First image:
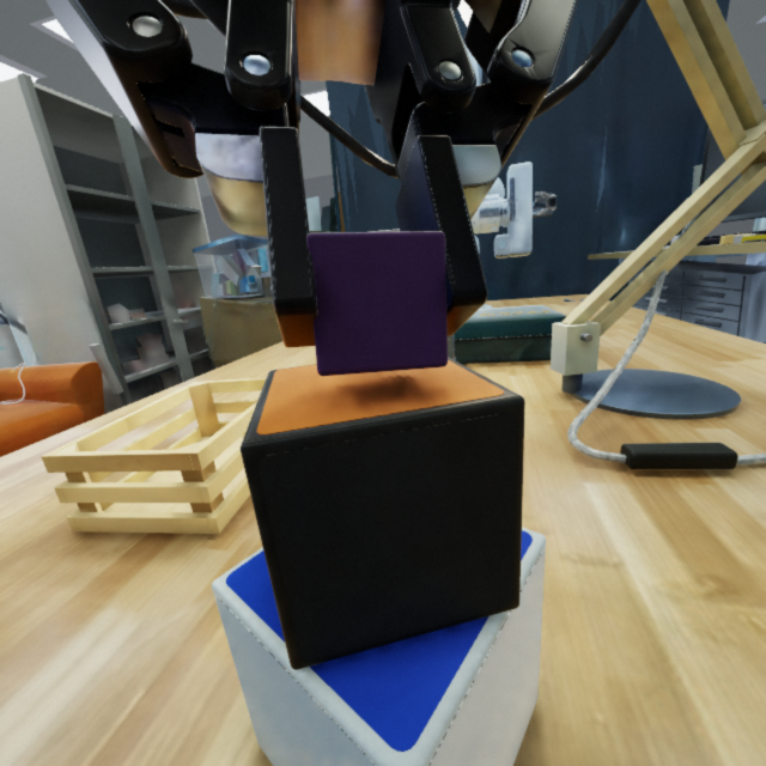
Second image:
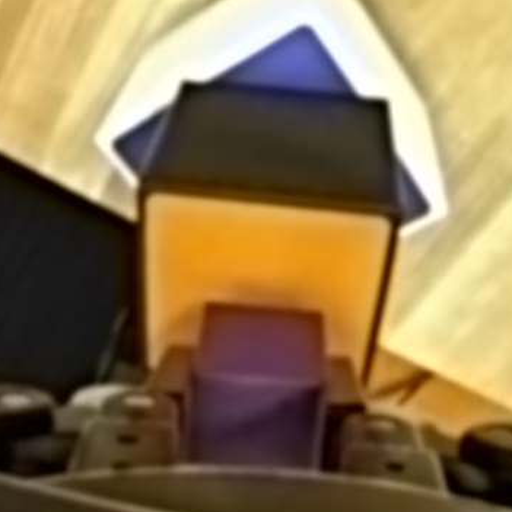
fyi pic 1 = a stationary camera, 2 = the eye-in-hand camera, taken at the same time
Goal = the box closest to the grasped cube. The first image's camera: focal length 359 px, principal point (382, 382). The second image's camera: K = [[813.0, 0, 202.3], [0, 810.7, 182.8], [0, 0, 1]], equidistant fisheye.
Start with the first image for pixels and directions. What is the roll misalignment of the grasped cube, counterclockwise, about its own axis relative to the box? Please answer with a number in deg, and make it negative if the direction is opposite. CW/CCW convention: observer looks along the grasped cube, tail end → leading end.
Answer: -2
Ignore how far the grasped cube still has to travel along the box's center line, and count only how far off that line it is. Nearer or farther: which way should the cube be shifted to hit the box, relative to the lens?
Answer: Farther
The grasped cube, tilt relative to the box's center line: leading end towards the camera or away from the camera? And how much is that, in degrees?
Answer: Towards, 7 degrees
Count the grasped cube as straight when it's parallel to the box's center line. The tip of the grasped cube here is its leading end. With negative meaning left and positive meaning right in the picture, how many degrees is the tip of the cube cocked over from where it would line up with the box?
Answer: -3°
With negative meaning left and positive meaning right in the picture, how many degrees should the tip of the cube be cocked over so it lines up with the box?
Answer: 3°
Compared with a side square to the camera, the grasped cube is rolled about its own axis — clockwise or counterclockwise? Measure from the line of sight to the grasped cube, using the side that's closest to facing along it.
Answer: Counterclockwise
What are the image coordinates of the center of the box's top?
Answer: (368, 379)
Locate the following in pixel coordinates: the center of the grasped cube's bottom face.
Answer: (375, 364)
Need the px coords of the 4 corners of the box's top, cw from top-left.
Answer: (267, 369), (433, 346), (528, 395), (237, 444)
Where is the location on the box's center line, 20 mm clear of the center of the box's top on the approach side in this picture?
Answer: (359, 298)
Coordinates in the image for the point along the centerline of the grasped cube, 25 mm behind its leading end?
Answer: (368, 246)
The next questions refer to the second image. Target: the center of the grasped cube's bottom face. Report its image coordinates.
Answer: (258, 352)
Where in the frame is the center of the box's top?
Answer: (260, 302)
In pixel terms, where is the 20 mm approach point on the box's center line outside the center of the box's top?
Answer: (250, 366)
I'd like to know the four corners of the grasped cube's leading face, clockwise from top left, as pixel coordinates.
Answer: (203, 297), (324, 309), (307, 401), (195, 391)
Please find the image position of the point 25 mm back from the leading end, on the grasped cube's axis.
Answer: (254, 429)
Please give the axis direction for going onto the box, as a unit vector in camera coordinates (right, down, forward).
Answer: [0.15, -0.50, 0.85]
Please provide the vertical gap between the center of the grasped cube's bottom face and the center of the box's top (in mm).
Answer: 5.9 mm
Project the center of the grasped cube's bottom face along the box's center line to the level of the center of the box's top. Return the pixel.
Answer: (260, 334)
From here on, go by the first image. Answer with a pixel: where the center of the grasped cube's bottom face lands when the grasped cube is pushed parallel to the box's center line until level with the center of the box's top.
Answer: (377, 389)
